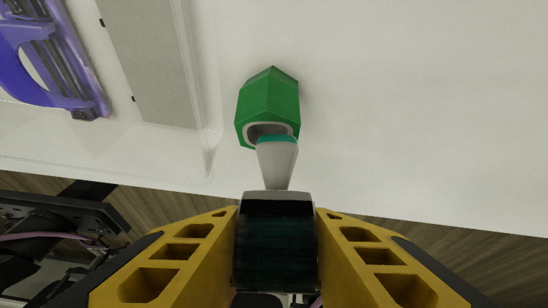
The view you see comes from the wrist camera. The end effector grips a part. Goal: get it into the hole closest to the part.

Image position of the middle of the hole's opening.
(268, 136)
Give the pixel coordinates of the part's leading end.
(277, 140)
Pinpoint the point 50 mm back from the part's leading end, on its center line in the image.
(276, 218)
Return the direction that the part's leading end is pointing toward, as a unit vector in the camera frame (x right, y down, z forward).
[0.02, -0.84, 0.53]
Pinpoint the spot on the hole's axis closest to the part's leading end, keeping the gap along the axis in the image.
(267, 142)
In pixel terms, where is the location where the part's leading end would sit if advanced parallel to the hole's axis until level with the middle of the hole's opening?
(277, 134)
